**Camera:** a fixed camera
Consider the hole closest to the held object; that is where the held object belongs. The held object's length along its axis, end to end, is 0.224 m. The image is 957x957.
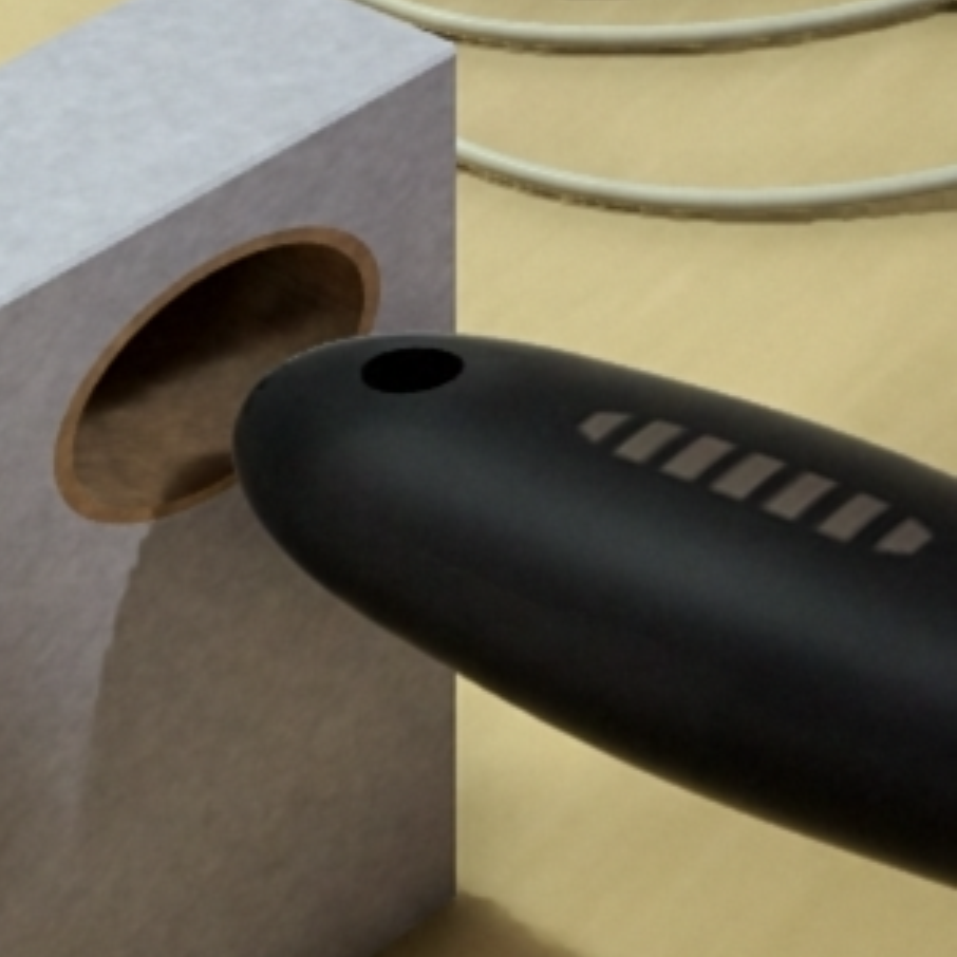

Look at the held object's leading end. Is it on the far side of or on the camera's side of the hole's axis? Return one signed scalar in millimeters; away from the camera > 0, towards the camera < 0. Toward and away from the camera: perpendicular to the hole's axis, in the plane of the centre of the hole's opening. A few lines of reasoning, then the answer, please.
Leading end at [262, 396], hole at [222, 376]
Gap along the axis ≈ 3.7 mm
Pushed straight in, it lands at [227, 377]
Its miss has a component of 4.6 px away from the camera
Scale that way ≈ 8.44 px/mm
Offset = 4.6 / 8.44 = 0.5 mm
Answer: 0.5
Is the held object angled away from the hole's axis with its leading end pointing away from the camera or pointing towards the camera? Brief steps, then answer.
If it were straight, the held object would be seen about 52° from end-on
It's seen about 54° from end-on
Its back end leans 54 - 52 = 2° away from the camera, so its leading end points towards the camera
Answer: Towards
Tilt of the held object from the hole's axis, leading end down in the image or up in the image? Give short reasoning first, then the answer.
Leading end at [262, 396]
50 mm back along its center line: [865, 643]
If it were straight, that would be at [815, 709]
The difference has a component of 82.3 px up in the image
At about 16.39 px/mm, that's 82.3 / 16.39 = 5.0 mm
Its back end leans asin(5.0 / 50) = 6° that way, so its leading end points down in the image
Answer: Down
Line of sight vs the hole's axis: 51°
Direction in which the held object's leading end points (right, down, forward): [-0.68, -0.40, 0.61]
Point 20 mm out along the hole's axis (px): [418, 486]
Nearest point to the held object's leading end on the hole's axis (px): [257, 395]
